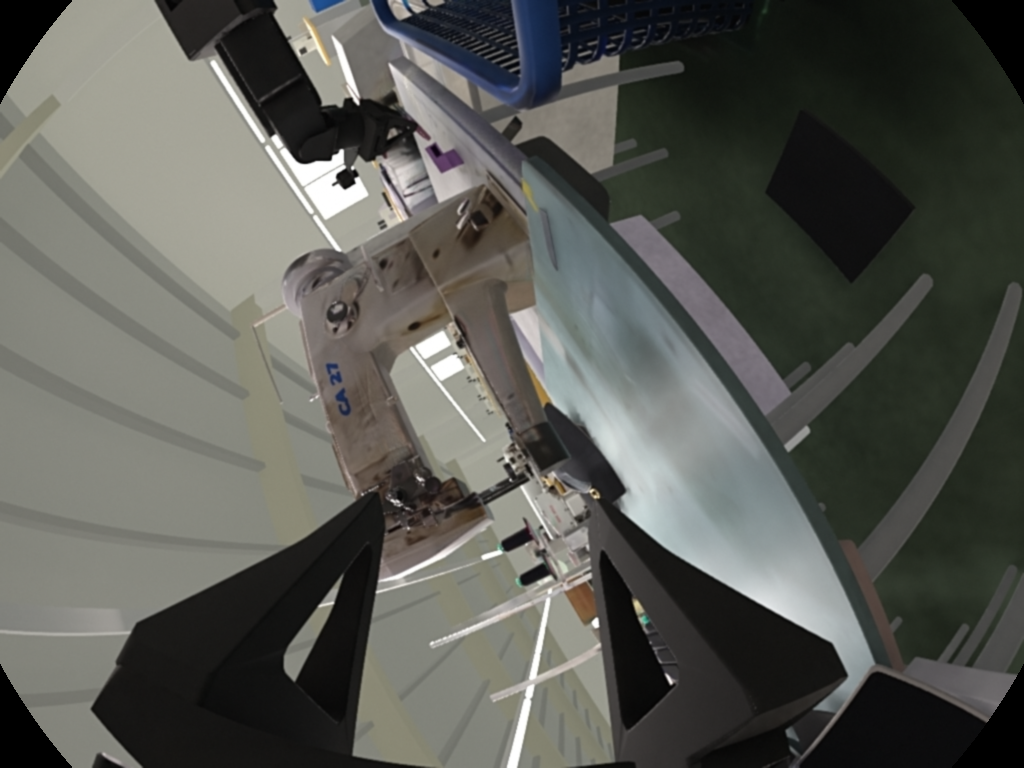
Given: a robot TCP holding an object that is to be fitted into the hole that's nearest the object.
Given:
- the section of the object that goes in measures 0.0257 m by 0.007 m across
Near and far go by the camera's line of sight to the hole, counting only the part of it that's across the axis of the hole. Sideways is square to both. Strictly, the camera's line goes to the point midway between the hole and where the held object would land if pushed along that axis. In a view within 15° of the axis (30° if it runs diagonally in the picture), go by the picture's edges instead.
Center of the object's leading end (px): (427,138)
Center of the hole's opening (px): (435,150)
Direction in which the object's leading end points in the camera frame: [0.30, 0.00, 0.95]
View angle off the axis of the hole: 45 degrees
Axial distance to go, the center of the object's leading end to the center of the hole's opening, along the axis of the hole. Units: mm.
Can't tell exactly at this size: about 20 to 94 mm. A closer look would settle it.
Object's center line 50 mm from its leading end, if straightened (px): (415,120)
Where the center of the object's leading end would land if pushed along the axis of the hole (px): (435,150)
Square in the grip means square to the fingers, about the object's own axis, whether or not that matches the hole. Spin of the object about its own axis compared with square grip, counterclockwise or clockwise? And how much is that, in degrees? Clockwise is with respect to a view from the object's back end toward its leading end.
Counterclockwise, 7 degrees
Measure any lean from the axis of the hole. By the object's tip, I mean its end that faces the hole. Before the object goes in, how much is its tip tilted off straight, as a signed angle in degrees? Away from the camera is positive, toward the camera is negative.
+2°
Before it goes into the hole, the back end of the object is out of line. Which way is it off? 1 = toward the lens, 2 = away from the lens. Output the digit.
1
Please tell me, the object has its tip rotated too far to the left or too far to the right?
Too far to the right.
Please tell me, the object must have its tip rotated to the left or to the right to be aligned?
To the left.
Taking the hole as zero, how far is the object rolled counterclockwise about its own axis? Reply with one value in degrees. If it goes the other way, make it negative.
18
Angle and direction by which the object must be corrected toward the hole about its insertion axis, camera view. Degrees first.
18° clockwise
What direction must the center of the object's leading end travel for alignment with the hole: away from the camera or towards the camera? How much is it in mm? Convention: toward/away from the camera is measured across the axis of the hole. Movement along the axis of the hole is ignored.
Hard to tell from this view: probably between 8.0 mm towards and 3.0 mm away. A closer look or another angle would help.
